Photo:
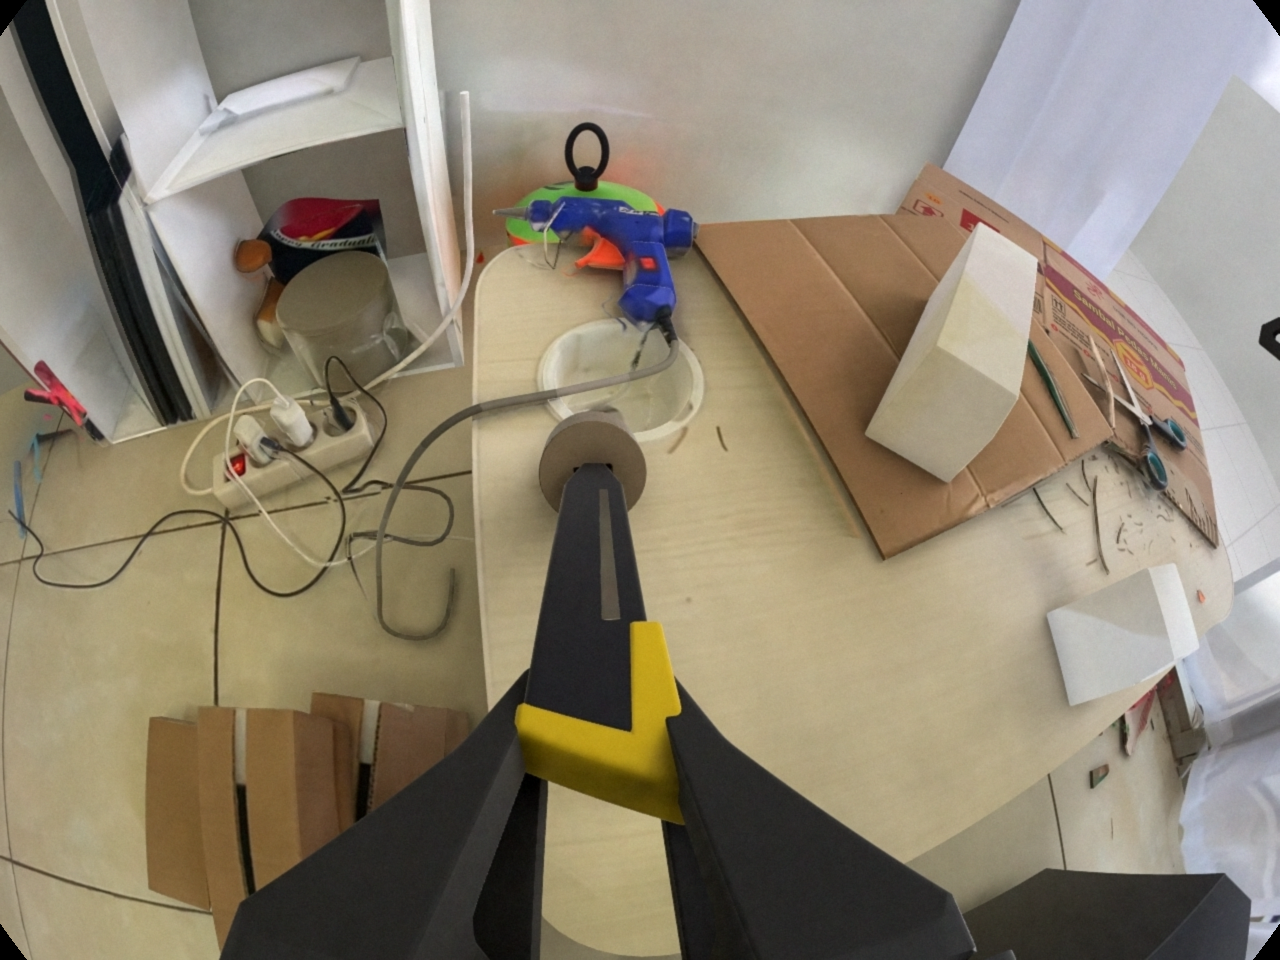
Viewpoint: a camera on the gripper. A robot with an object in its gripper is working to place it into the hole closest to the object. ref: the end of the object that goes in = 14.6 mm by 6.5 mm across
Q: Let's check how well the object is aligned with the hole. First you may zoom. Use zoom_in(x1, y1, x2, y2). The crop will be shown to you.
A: zoom_in(540, 400, 660, 520)
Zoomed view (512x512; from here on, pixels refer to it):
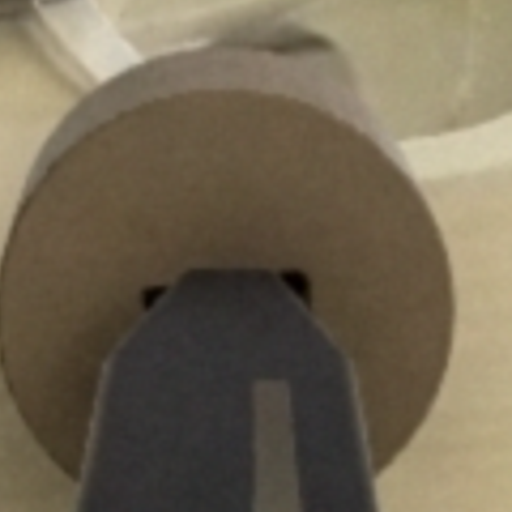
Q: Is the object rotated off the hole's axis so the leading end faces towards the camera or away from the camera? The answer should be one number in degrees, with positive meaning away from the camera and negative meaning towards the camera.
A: -6
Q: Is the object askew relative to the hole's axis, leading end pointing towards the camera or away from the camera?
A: Towards
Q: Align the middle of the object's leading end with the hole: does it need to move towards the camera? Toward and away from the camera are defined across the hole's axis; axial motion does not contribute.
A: No
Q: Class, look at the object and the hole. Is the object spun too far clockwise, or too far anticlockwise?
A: clockwise
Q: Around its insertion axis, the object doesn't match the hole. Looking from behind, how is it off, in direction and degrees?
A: Clockwise by 7°
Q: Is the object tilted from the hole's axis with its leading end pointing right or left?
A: Right
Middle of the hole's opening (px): [225, 318]
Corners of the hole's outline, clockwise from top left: [131, 289], [309, 267], [318, 348], [142, 369]
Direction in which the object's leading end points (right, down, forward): [-0.08, -0.37, 0.92]
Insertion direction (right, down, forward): [-0.10, -0.28, 0.95]
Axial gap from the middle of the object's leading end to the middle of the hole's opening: 0.14 cm
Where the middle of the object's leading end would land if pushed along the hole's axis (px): [229, 278]
